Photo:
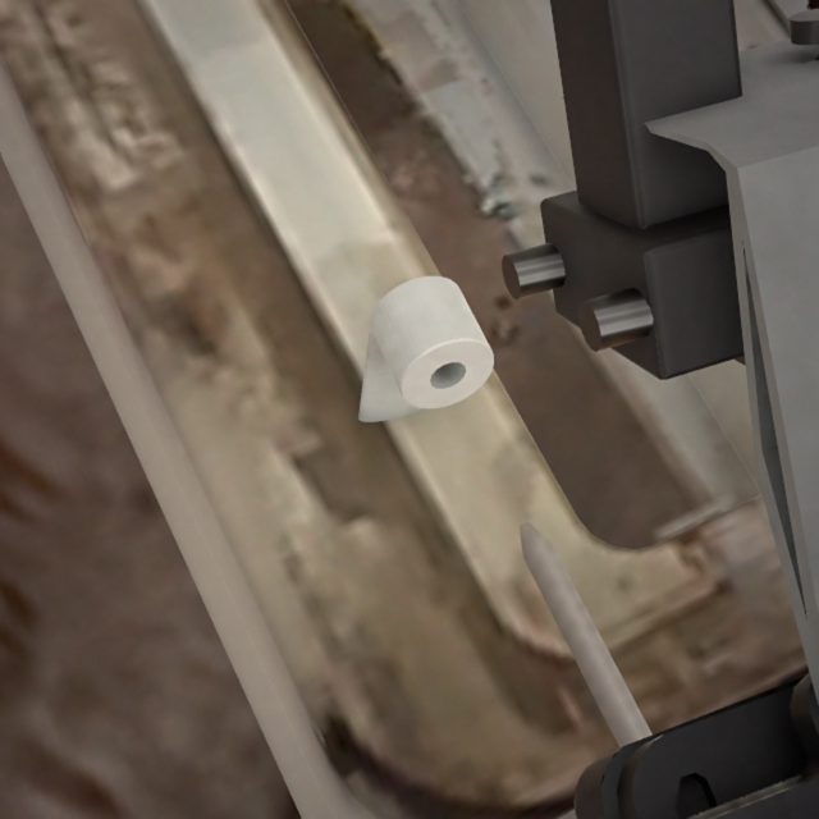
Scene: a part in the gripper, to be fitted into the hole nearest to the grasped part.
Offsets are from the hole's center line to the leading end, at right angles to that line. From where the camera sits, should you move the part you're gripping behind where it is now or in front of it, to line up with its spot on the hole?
Behind
